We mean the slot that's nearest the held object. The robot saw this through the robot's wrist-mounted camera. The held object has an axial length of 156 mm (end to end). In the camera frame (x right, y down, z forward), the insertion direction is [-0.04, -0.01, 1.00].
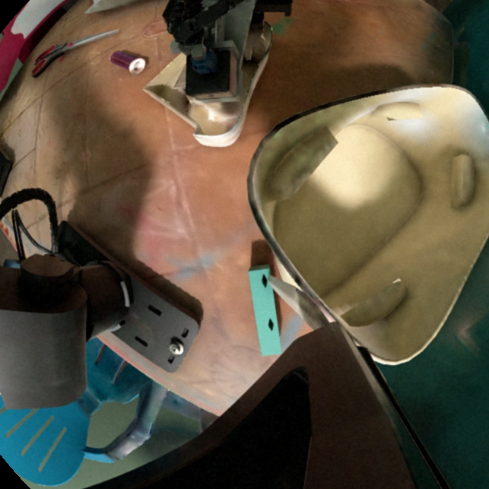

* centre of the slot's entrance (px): (264, 281)
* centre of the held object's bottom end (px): (269, 279)
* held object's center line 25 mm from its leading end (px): (272, 282)
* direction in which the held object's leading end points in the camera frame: [-0.12, 0.05, 0.99]

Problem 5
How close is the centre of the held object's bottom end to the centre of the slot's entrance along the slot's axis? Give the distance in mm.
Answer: Unclear from nearly end-on: about 0 to 11 mm. A side view would settle it.
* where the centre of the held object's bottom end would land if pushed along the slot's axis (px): (268, 278)

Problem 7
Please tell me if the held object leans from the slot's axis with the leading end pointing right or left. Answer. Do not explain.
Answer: left

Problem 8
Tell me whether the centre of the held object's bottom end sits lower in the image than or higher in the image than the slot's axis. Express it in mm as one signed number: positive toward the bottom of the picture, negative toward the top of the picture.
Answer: -1.9

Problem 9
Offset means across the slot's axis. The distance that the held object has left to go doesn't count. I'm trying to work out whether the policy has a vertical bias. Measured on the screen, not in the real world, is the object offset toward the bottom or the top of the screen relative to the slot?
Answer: Top

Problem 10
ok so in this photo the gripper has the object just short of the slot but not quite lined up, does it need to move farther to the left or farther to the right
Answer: farther to the left

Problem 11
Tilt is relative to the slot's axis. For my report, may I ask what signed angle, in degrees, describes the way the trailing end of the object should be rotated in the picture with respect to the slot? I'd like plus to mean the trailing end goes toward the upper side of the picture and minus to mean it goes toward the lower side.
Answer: -4°

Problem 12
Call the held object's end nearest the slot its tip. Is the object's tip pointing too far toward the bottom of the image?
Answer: Yes
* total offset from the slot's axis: 4.0 mm
